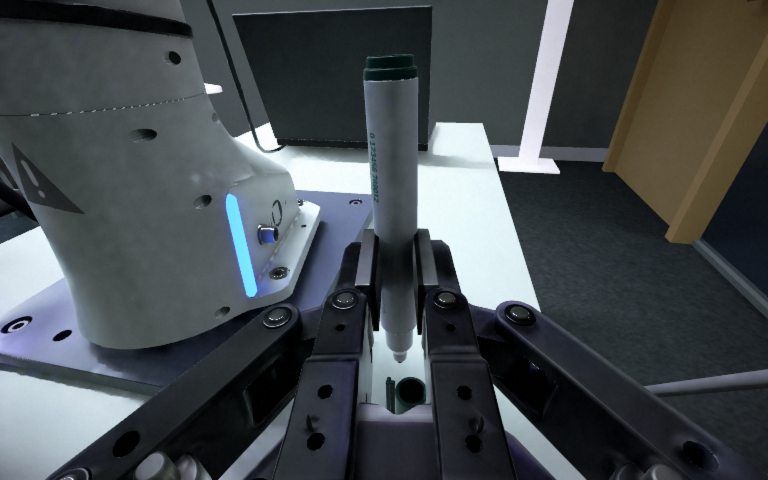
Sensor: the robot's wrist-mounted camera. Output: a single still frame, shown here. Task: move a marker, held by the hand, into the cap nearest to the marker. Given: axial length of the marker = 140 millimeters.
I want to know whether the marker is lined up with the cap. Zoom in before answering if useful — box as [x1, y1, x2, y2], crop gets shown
[350, 320, 460, 430]
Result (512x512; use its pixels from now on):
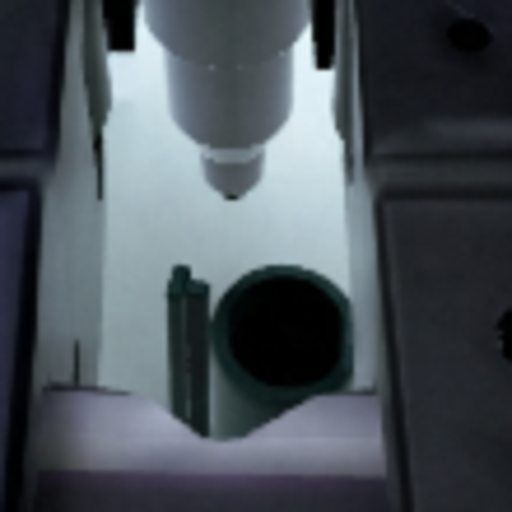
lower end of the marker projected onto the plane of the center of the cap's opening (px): (234, 281)
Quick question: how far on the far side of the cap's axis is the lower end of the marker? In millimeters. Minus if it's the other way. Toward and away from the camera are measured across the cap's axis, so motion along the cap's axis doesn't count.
6.0
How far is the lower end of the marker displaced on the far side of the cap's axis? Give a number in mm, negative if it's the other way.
6.0
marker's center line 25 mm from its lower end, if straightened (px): (231, 38)
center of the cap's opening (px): (286, 330)
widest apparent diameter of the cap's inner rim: 122 px
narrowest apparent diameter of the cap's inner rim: 111 px
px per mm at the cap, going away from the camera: 8.1
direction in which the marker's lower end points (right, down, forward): [0.05, 0.85, 0.52]
